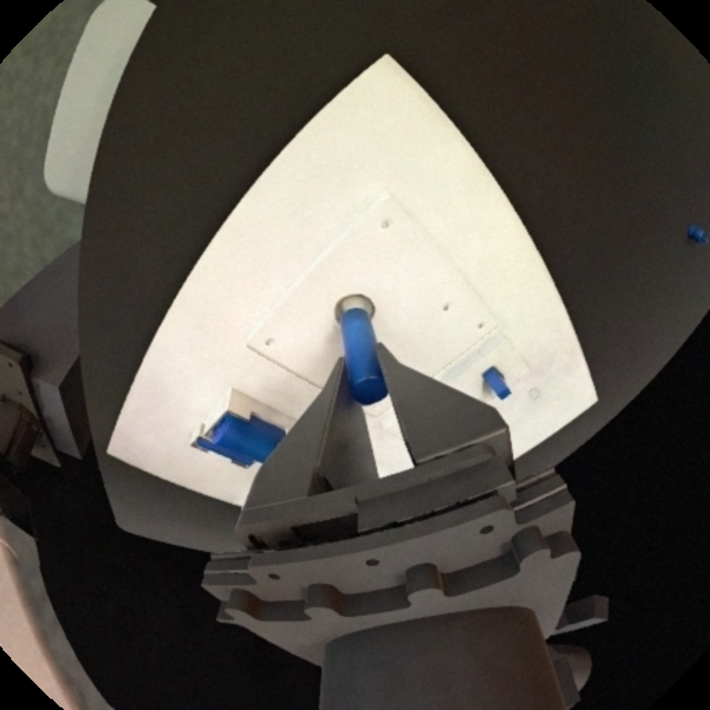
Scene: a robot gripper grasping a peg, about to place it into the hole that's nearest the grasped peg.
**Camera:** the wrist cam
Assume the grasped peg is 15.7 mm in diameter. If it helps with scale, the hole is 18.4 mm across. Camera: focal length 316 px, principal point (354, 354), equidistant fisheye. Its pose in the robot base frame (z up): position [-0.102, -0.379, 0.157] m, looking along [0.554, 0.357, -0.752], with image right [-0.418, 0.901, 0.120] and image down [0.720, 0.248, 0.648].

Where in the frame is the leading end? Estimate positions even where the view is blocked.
(355, 320)
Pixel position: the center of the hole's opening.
(354, 311)
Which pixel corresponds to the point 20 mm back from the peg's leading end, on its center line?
(360, 345)
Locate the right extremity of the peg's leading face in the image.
(370, 317)
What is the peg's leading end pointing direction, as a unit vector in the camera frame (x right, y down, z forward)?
[-0.12, -0.64, 0.76]
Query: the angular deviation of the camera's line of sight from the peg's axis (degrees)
35
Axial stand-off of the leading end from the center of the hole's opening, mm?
10.6 mm
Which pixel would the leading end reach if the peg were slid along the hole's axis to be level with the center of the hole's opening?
(352, 309)
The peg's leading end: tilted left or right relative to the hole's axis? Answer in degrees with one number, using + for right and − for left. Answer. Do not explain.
0
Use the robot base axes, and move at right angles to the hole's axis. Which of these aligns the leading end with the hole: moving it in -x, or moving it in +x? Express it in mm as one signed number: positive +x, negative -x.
1.2
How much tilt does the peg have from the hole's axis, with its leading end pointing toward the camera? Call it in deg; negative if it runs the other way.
0
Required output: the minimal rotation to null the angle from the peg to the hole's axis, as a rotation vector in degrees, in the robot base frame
[0, 1, 0]
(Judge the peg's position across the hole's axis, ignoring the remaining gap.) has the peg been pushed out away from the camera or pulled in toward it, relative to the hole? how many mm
pulled in toward the camera, 1.8 mm
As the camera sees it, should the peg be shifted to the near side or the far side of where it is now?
the far side
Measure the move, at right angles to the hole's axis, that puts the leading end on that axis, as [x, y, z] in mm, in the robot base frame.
[1.2, 1.5, 0.0]
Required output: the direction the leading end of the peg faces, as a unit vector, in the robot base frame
[0.01, 0.00, -1.00]
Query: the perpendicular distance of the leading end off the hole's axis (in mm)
1.9
